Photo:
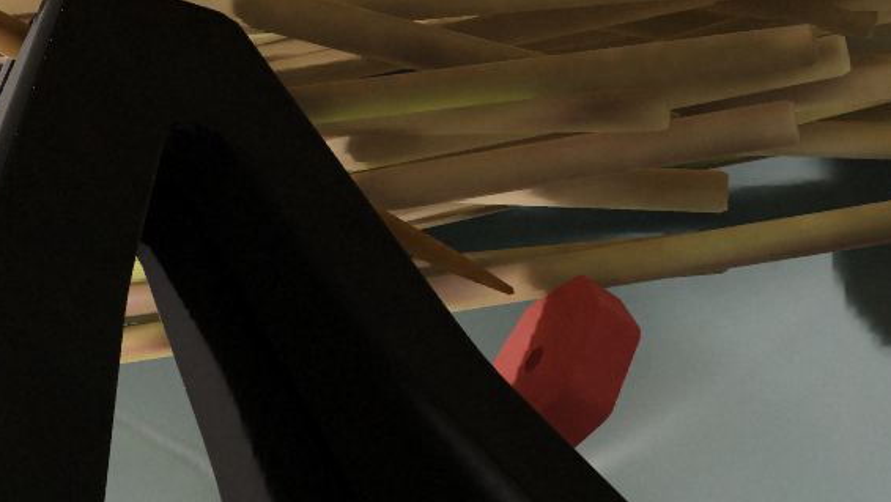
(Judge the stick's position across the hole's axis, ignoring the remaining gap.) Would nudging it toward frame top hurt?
Yes
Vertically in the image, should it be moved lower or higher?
Lower
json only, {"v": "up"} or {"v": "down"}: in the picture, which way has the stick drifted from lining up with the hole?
{"v": "up"}
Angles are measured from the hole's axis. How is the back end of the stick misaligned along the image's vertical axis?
Tilted down
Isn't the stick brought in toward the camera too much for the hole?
No
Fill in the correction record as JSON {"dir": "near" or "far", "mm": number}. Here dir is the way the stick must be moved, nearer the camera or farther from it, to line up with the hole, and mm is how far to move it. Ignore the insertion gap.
{"dir": "near", "mm": 3}
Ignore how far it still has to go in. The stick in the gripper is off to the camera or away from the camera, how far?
Away from the camera, 3 mm.
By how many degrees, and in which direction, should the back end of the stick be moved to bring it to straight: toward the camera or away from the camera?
6°, away from the camera
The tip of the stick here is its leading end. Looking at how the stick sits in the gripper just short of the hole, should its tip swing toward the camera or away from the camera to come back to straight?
Its tip should swing 6° toward the camera.
